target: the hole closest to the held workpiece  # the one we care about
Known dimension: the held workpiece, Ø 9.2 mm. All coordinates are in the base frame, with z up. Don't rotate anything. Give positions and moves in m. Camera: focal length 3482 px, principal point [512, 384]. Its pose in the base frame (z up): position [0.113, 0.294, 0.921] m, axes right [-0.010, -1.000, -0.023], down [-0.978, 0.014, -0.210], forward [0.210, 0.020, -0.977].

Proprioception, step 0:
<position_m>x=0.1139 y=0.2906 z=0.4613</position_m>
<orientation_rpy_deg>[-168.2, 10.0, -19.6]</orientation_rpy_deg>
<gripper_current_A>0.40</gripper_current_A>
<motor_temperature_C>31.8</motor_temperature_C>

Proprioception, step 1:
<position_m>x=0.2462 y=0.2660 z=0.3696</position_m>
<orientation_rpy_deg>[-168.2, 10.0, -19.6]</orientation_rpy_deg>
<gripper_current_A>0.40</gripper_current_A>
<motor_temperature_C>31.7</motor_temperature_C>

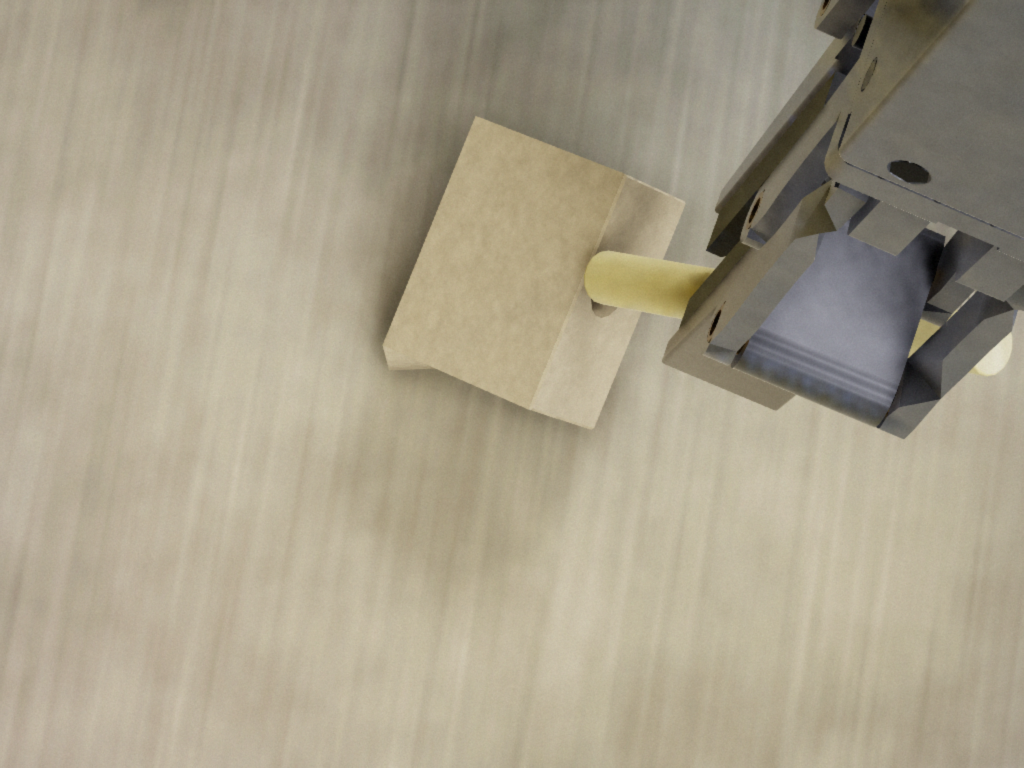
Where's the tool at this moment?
x=0.2462 y=0.2660 z=0.3696
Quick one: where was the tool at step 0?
x=0.1139 y=0.2906 z=0.4613
